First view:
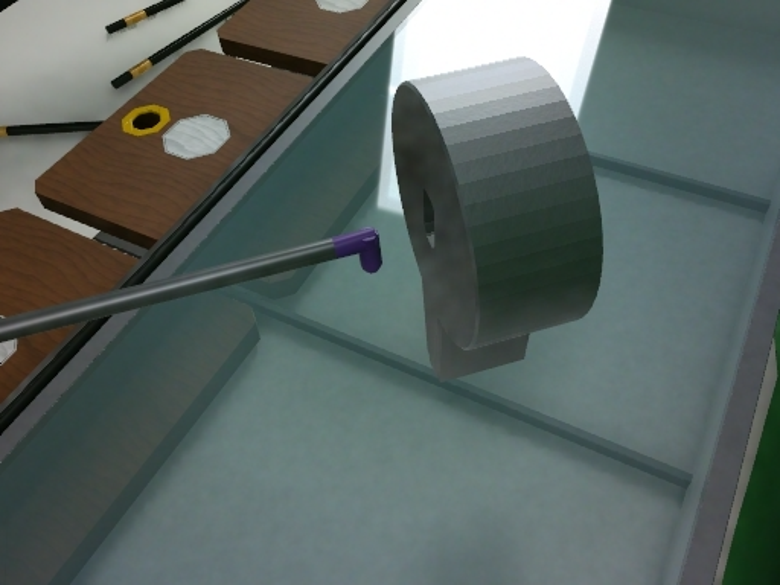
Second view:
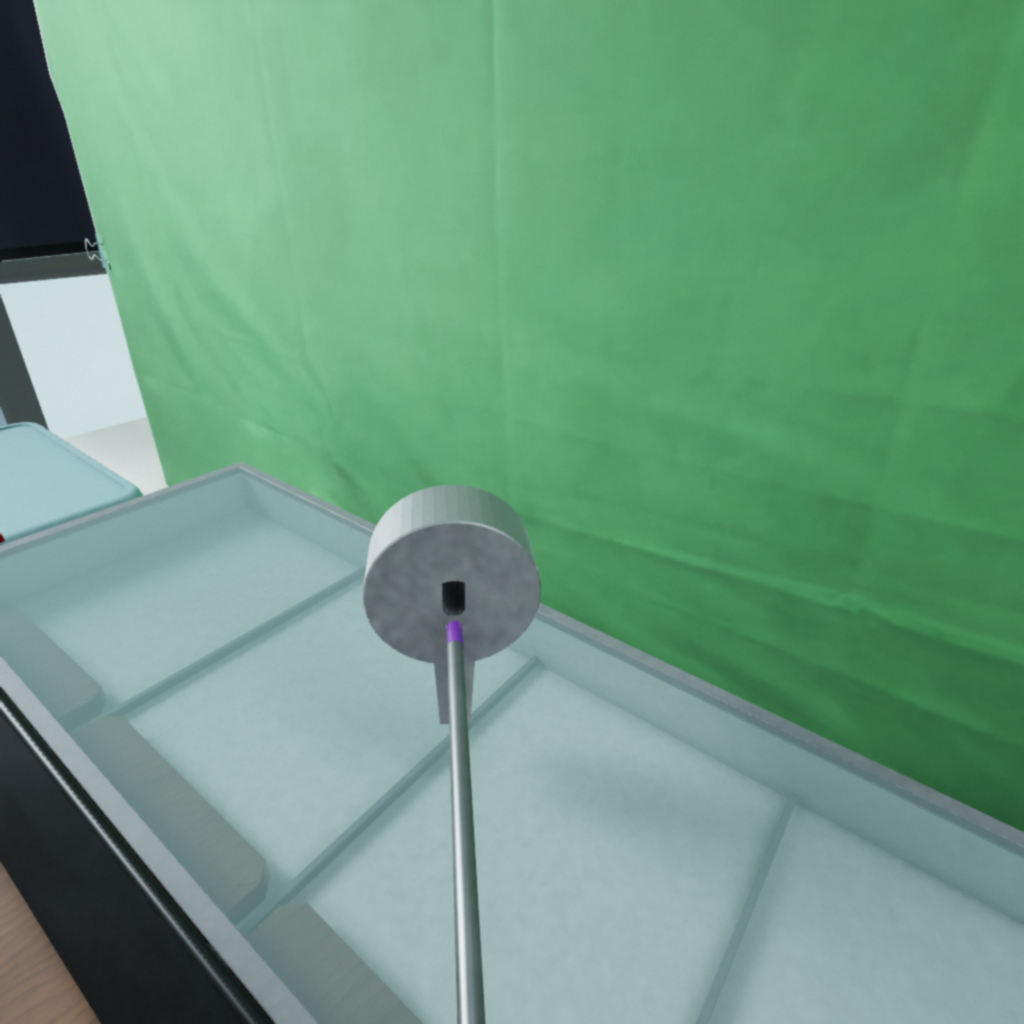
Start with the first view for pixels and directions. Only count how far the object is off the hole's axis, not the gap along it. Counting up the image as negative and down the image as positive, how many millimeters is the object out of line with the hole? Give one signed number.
+3.7 mm

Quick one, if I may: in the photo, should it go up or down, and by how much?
Up, 3.7 mm

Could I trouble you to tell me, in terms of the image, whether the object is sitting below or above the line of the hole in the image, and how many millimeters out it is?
Below, 3.7 mm

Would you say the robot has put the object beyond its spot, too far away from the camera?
Yes
